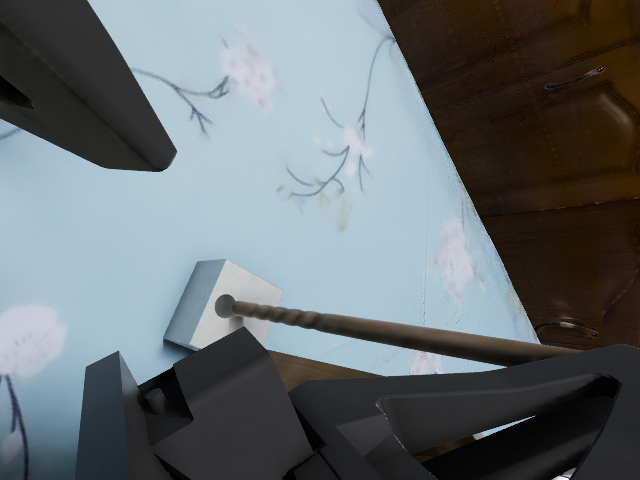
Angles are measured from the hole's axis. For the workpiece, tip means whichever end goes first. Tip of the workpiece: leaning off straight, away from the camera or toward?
Toward
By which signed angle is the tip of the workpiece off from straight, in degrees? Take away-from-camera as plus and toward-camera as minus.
-2.7°
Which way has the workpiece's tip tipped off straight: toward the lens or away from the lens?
Toward the lens, by 2.7°.
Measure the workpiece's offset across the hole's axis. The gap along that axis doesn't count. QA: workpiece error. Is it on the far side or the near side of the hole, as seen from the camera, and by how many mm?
Far side, 6.1 mm
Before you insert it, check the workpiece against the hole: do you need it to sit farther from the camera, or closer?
Closer
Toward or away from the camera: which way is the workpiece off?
Away from the camera
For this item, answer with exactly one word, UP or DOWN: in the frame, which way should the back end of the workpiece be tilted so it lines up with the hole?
UP
